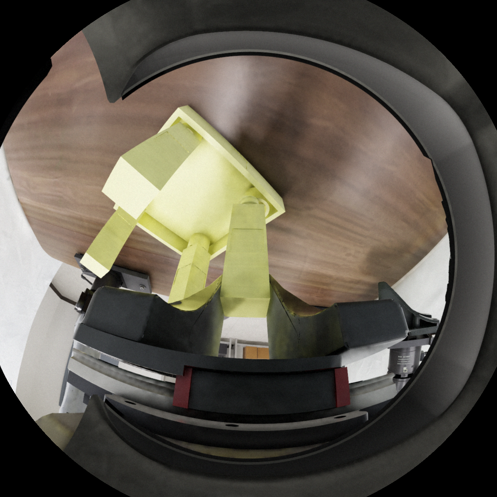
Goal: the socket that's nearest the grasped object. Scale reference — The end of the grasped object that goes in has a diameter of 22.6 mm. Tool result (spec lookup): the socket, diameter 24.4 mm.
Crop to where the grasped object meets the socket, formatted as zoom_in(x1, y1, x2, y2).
zoom_in(200, 160, 310, 270)
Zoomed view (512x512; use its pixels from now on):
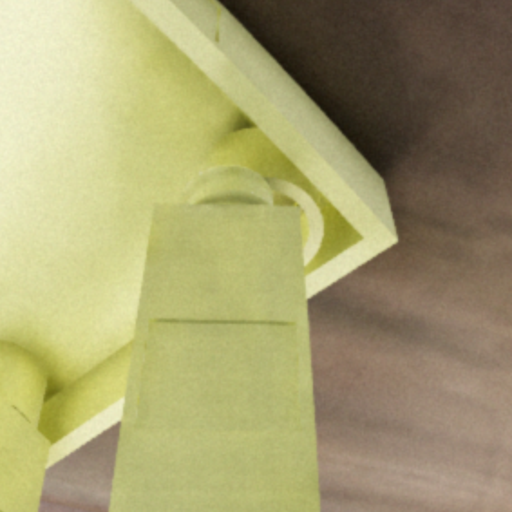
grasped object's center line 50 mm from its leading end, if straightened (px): [226, 337]
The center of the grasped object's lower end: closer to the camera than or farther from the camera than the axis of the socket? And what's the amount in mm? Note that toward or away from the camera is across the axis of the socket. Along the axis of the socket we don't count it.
closer, 12.2 mm
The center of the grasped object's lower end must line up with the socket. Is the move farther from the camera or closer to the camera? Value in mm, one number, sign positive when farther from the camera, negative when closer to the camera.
12.2
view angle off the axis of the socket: 34°
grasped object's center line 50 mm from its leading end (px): [224, 337]
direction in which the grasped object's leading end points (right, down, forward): [0.02, -0.72, 0.69]
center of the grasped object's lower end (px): [229, 198]
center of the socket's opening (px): [259, 231]
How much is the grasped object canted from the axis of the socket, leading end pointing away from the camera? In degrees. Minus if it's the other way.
0
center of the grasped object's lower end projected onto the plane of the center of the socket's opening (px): [229, 189]
